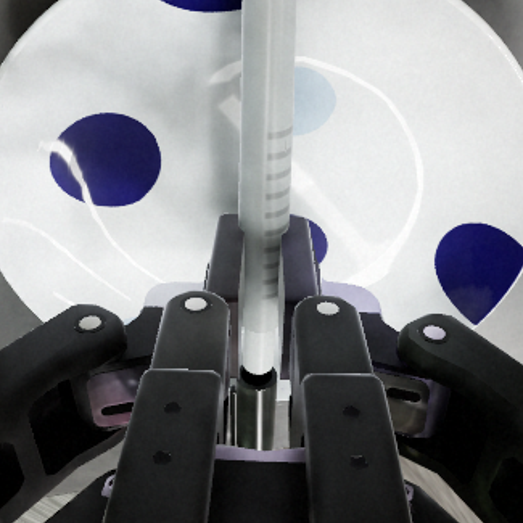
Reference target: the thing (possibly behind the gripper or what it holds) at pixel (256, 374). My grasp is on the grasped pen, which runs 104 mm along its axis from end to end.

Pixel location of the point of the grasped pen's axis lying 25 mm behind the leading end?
(260, 298)
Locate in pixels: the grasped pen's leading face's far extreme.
(258, 351)
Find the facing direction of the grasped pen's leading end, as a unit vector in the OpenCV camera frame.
[0.02, 0.73, 0.68]
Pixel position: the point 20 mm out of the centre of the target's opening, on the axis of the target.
(258, 321)
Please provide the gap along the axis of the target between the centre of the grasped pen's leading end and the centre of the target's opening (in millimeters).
5
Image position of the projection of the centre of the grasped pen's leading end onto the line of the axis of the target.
(257, 362)
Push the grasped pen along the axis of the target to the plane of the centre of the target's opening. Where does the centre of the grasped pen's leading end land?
(257, 375)
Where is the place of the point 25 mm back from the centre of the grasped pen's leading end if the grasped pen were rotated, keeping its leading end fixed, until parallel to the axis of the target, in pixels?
(260, 292)
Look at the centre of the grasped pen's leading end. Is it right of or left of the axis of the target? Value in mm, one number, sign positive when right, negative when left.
0
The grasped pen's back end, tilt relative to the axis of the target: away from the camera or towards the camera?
Towards
